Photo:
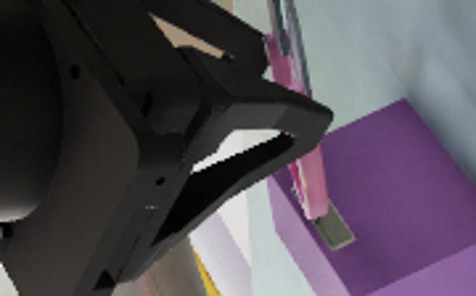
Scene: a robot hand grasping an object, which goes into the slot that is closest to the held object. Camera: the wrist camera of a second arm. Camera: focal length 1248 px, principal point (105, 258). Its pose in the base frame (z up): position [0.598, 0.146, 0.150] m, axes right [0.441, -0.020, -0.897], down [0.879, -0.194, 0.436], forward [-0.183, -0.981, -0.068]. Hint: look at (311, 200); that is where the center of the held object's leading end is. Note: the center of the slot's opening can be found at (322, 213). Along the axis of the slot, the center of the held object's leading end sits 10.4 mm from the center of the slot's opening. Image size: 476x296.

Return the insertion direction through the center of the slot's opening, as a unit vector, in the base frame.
[0.43, -0.90, 0.00]
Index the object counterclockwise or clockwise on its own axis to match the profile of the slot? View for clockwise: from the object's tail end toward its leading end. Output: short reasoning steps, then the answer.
Across its leading end, its midline runs from (300, 203) to (321, 197)
Matched to the slot, that would run from (301, 205) to (320, 196)
So it's rolled about 10° clockwise
Answer: counterclockwise
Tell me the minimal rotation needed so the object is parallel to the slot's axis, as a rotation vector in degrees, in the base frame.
[-1, -1, -1]
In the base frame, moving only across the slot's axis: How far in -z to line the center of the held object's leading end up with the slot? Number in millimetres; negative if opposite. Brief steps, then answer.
Move right ≈ 3.3 mm, along [0.36, 0.17, -0.92]
Move away from the camera ≈ 1.7 mm, along [-0.83, -0.39, -0.40]
z: 3.3 × -0.92 + 1.7 × -0.4 = -3.7 mm
Answer: 3.7
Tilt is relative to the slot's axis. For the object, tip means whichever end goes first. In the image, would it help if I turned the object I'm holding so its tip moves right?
No
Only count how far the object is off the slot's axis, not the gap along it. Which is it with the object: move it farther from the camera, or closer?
Move it farther from the camera, 1.7 mm.
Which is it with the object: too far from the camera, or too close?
Too close to the camera, 1.7 mm.
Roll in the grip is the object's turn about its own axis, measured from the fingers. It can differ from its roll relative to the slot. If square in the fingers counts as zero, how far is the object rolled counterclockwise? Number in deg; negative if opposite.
-15
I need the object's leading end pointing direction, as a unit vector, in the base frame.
[0.45, -0.89, -0.02]
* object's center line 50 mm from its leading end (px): (293, 101)
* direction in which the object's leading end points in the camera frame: [0.23, 0.56, 0.80]
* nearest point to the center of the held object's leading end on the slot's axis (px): (320, 195)
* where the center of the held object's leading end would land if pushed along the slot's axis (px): (313, 218)
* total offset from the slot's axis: 3.7 mm
